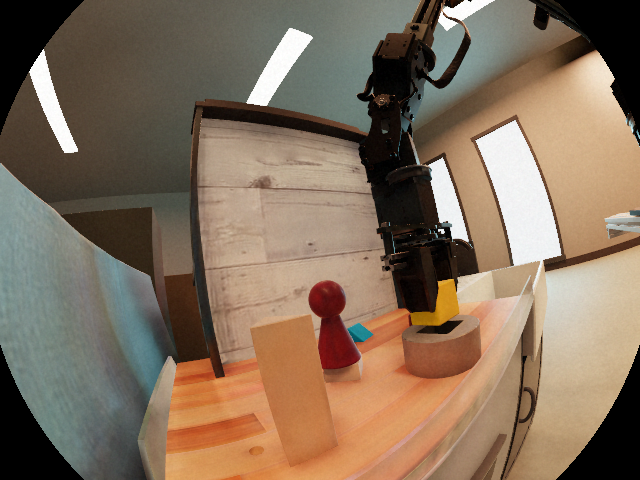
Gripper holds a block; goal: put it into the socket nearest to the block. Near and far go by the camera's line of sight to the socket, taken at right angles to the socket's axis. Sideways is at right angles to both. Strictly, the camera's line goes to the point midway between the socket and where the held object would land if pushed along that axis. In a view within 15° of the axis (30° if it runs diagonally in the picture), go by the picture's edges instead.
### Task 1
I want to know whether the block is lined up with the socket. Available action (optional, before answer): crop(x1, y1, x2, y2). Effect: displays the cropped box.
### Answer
crop(380, 280, 480, 380)
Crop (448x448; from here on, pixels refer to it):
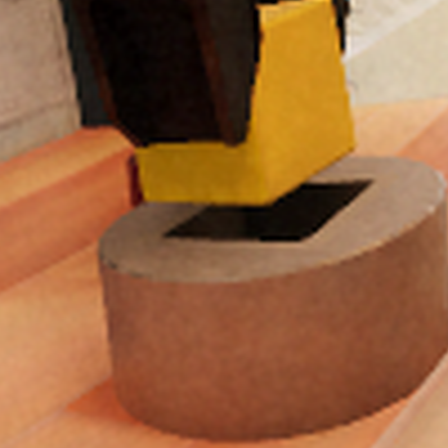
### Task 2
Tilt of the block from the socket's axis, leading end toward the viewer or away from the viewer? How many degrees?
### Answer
Toward, 1°
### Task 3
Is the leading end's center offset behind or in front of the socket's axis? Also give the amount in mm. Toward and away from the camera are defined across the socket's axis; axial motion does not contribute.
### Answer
Unclear from this view: somewhere between 2 mm in front and 10 mm behind. A closer look or another angle would help.
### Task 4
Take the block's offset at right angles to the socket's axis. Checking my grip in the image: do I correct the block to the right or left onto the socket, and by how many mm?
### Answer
Right, 3 mm
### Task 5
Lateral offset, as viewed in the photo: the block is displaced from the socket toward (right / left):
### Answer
Left
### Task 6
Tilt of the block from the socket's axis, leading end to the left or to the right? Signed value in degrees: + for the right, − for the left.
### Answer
1
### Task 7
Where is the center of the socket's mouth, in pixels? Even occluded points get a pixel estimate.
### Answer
(270, 210)
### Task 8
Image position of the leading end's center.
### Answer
(252, 177)
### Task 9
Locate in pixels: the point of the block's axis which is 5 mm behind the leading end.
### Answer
(248, 151)
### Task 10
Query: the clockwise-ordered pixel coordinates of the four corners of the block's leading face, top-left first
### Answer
(141, 203), (238, 153), (360, 148), (268, 207)
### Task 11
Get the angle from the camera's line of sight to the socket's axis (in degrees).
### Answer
73°
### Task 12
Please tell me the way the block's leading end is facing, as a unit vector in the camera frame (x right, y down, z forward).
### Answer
[0.20, 0.96, -0.18]
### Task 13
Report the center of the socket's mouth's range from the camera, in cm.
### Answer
19.7 cm
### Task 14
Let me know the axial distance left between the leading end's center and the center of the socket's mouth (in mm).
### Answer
6 mm
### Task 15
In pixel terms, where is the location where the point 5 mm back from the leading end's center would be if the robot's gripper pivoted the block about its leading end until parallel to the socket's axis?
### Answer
(248, 151)
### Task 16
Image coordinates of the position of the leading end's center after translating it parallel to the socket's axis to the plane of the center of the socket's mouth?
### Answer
(256, 210)
